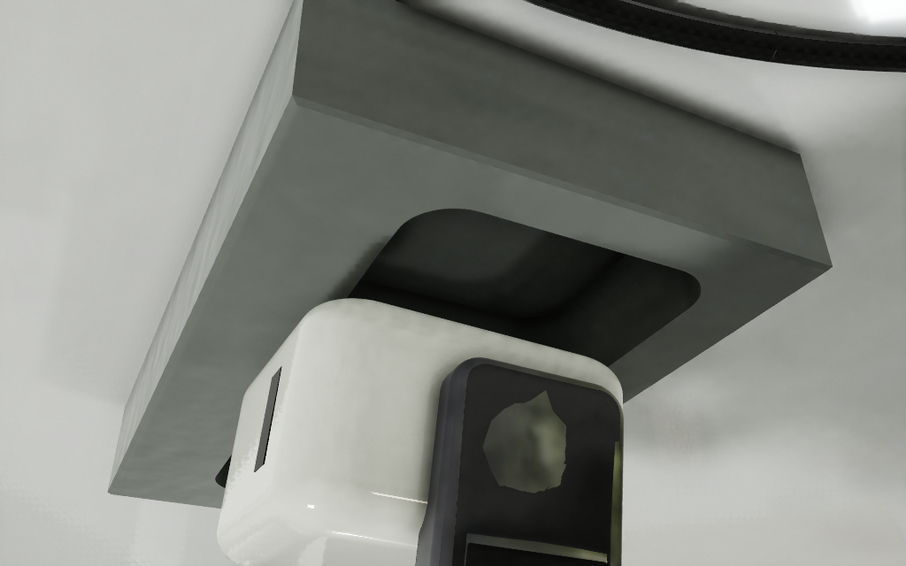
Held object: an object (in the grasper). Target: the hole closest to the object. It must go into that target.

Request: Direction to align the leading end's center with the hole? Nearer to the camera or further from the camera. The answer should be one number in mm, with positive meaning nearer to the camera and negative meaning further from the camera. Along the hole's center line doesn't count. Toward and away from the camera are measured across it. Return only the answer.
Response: 1

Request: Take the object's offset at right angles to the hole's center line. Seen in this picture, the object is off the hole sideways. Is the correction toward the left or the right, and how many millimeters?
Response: Toward the right, 11 mm

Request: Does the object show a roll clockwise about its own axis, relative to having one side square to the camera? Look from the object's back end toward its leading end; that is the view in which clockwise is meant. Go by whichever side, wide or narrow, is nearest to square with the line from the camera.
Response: Yes

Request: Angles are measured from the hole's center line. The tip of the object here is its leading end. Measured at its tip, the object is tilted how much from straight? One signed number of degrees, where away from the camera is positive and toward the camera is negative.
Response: -5.2°

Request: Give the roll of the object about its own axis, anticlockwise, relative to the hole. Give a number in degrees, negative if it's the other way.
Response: 1.1

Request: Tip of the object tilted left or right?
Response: Right

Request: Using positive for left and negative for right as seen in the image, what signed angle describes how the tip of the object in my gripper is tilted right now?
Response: -5.3°

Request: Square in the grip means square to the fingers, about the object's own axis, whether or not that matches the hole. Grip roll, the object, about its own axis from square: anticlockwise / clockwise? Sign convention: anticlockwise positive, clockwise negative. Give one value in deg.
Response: -4.1

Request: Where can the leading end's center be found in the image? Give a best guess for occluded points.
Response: (425, 371)

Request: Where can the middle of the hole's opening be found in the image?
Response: (499, 322)

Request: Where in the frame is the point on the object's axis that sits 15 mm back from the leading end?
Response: (414, 472)

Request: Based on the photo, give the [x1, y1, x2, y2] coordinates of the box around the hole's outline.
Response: [302, 195, 724, 407]

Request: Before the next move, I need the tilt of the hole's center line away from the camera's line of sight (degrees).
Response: 60.2

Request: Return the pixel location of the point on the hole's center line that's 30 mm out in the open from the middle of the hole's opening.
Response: (508, 520)

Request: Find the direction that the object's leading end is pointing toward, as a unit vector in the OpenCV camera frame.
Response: [0.08, -0.89, 0.45]

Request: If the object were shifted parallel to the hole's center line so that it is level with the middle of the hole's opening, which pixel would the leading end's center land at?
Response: (425, 326)

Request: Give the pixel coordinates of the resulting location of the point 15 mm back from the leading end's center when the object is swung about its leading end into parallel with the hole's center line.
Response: (424, 469)
